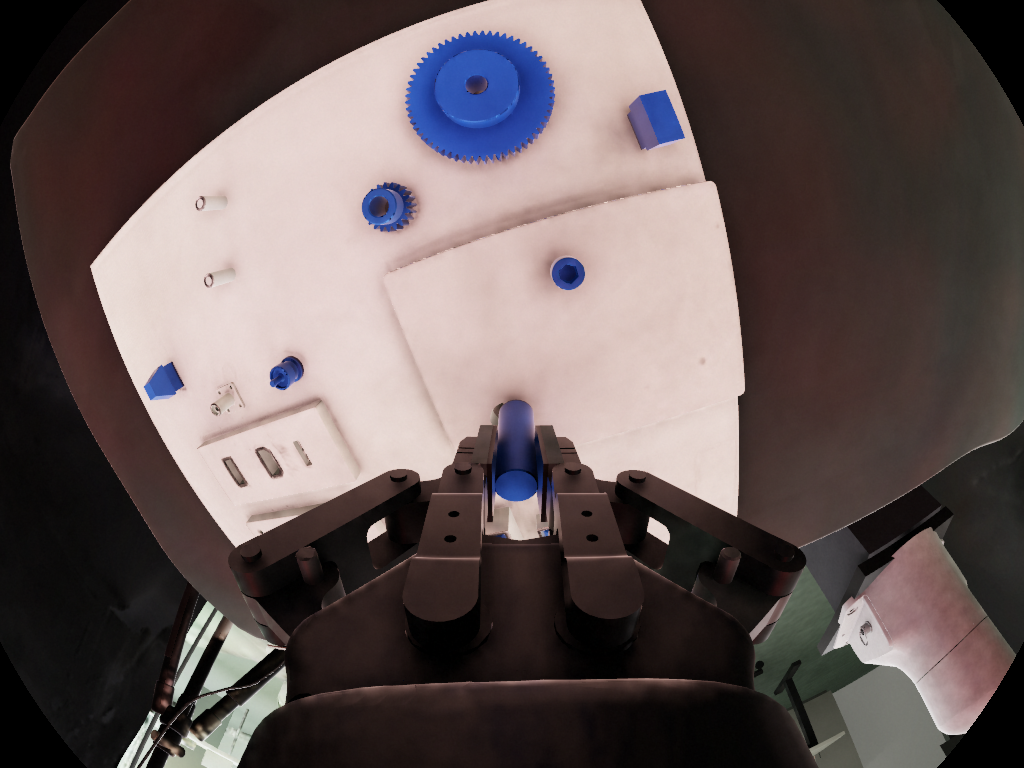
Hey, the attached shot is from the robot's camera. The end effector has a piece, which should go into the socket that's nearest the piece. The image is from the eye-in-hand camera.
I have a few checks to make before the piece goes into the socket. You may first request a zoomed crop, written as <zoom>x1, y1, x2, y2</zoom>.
<zoom>430, 330, 590, 490</zoom>
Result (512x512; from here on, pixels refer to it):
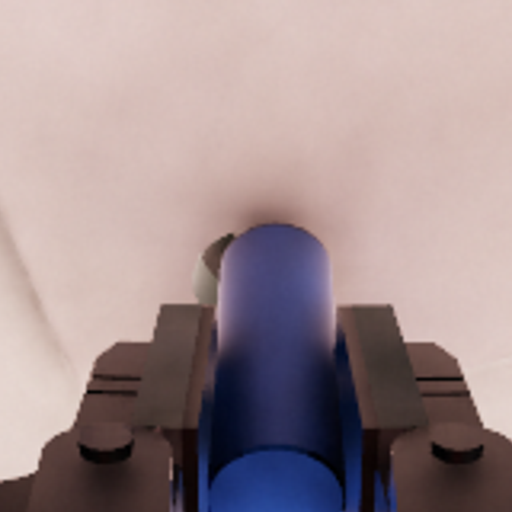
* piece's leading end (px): [276, 269]
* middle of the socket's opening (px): [251, 283]
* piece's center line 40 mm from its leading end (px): [275, 448]
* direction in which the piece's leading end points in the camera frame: [0.01, -0.46, 0.89]
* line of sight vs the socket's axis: 28 degrees
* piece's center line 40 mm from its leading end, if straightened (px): [273, 429]
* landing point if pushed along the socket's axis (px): [276, 262]
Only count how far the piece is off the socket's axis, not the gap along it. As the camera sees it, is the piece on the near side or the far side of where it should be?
the near side
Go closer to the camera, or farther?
Farther.
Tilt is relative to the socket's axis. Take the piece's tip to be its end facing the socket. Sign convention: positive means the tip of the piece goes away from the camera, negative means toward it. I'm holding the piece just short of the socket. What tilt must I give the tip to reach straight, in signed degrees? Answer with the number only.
4
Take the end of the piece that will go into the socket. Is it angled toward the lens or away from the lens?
Toward the lens
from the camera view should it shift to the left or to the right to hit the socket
to the left
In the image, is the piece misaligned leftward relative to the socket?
No
